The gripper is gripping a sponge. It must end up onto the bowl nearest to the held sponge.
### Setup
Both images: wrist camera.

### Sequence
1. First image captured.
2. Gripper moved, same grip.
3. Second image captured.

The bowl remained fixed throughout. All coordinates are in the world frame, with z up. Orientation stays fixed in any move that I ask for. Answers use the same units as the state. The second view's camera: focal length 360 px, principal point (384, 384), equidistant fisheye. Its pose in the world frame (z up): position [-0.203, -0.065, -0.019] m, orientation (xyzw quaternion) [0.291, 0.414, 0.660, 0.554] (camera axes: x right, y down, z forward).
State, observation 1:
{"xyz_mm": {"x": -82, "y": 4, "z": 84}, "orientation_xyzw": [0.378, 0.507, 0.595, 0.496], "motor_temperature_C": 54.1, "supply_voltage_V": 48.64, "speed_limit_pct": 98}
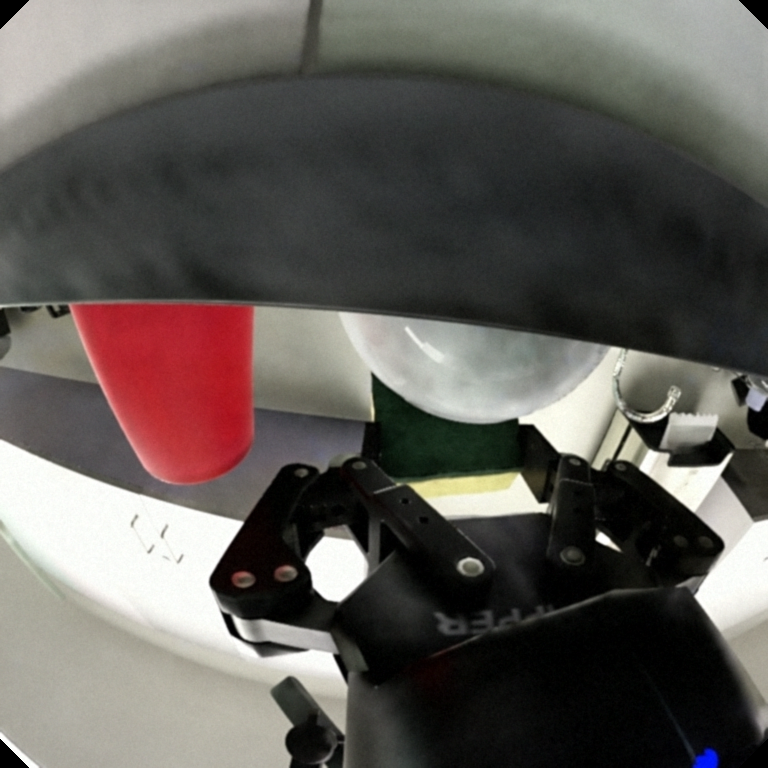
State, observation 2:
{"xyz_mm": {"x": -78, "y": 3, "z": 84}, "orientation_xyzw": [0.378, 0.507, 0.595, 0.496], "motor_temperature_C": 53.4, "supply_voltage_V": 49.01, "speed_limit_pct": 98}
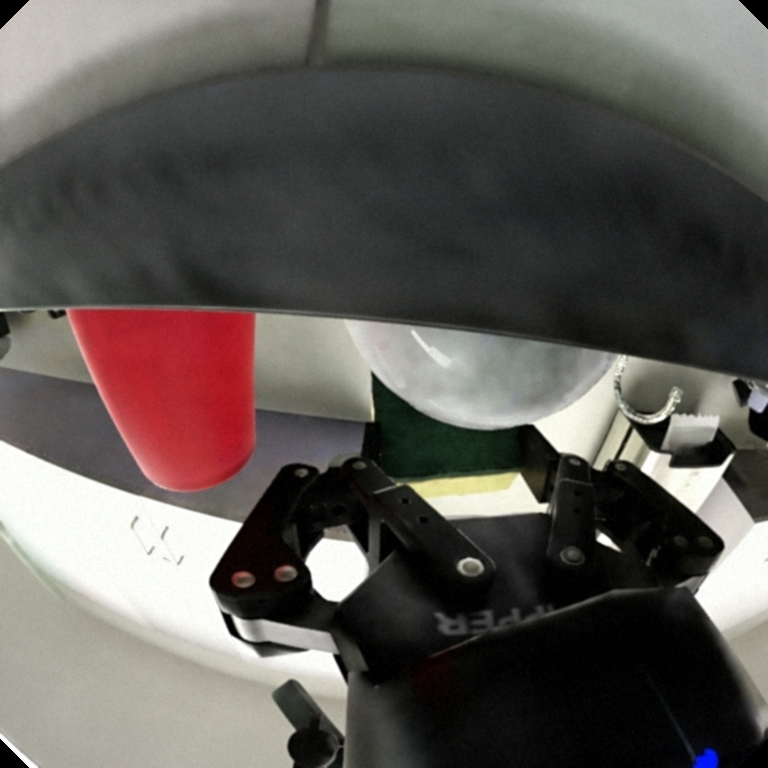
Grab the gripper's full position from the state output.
{"x": -78, "y": 3, "z": 84}
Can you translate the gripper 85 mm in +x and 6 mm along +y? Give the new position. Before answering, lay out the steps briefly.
Now at {"x": -78, "y": 3, "z": 84}
Move by {"x": 85, "y": 6, "z": 0}
x: -78 + 85 = 7
y: 3 + 6 = 9
z: 84 + 0 = 84
So: {"x": 7, "y": 9, "z": 84}
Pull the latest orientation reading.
[0.378, 0.507, 0.595, 0.496]
